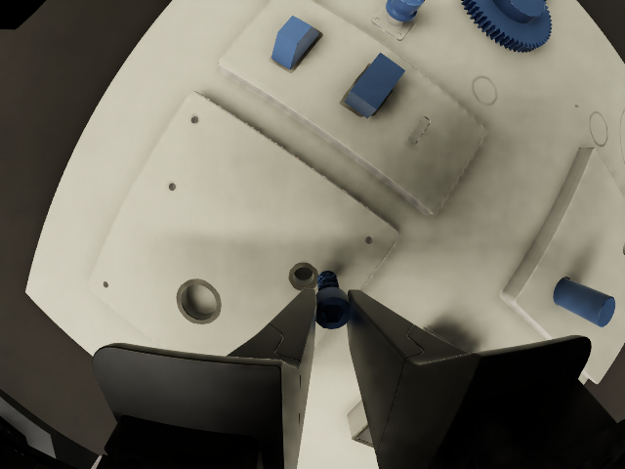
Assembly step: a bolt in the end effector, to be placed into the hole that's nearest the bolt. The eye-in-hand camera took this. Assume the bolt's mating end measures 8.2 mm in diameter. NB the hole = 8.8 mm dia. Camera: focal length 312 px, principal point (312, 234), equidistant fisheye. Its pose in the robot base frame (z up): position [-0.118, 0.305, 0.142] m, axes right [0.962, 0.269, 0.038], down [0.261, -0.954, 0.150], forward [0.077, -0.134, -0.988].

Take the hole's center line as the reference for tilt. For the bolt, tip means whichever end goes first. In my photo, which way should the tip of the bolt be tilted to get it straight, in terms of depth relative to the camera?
Away from the camera
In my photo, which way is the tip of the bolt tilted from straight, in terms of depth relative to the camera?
Toward the camera
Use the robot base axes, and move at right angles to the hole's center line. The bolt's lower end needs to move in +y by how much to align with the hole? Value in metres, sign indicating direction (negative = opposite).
-0.003
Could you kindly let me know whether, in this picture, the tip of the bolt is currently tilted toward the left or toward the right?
The tip is tilted toward the right.
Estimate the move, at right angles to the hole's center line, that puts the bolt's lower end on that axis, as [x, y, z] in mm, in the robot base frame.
[-9.2, -2.8, 0.0]
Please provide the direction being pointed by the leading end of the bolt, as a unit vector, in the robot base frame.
[-0.02, 0.13, -0.99]
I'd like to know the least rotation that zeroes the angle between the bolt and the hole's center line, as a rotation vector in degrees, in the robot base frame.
[-8, -1, 0]
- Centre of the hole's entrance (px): (303, 277)
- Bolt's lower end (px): (327, 278)
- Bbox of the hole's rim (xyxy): [293, 267, 313, 286]
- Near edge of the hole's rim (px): (301, 267)
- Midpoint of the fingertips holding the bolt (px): (326, 303)
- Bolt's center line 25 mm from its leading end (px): (332, 309)
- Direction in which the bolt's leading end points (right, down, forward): [-0.03, -0.28, 0.96]
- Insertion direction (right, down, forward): [-0.04, -0.15, 0.99]
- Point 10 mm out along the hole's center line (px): (303, 284)
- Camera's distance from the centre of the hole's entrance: 13.3 cm
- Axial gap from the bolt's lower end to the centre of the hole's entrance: 0.004 m
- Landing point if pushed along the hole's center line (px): (326, 276)
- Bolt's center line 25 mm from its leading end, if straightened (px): (333, 300)
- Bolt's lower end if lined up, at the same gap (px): (303, 279)
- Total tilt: 8 deg
